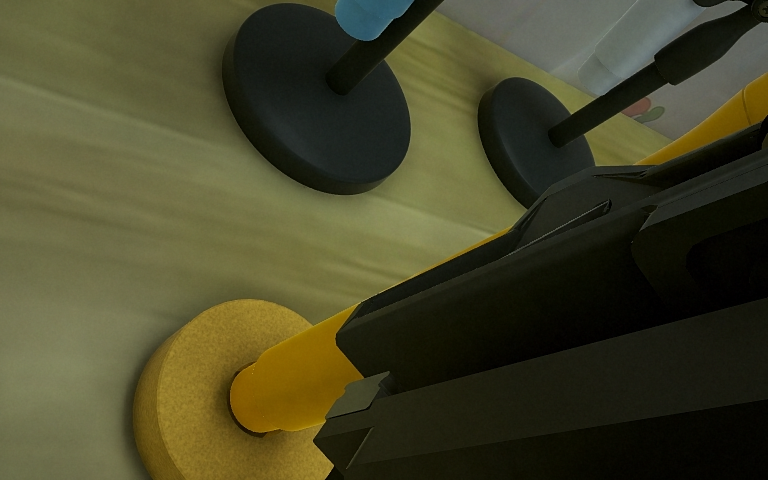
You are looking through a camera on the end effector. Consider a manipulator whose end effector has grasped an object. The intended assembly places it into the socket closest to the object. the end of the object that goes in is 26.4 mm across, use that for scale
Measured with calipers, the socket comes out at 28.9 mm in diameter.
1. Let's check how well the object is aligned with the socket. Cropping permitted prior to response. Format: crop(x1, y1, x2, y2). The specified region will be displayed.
crop(160, 270, 370, 480)
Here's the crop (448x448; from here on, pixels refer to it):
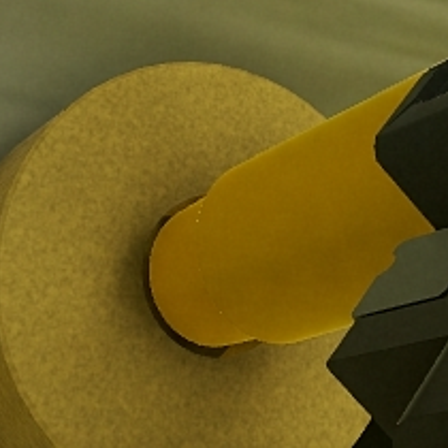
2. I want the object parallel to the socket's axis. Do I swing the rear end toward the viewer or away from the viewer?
Toward
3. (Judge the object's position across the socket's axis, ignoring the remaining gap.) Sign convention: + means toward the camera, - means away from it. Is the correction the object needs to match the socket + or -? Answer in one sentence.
The correction is -.
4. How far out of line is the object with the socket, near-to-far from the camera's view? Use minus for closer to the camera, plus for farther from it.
-5 mm
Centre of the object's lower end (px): (208, 275)
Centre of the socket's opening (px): (218, 274)
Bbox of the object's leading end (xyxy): [147, 206, 265, 347]
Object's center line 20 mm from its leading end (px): (277, 248)
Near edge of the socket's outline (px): (148, 305)
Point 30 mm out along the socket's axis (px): (302, 236)
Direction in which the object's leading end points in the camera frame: [-0.69, 0.38, 0.62]
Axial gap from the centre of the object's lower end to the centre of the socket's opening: 5 mm
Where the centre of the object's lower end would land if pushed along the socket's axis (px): (195, 281)
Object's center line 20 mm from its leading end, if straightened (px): (263, 250)
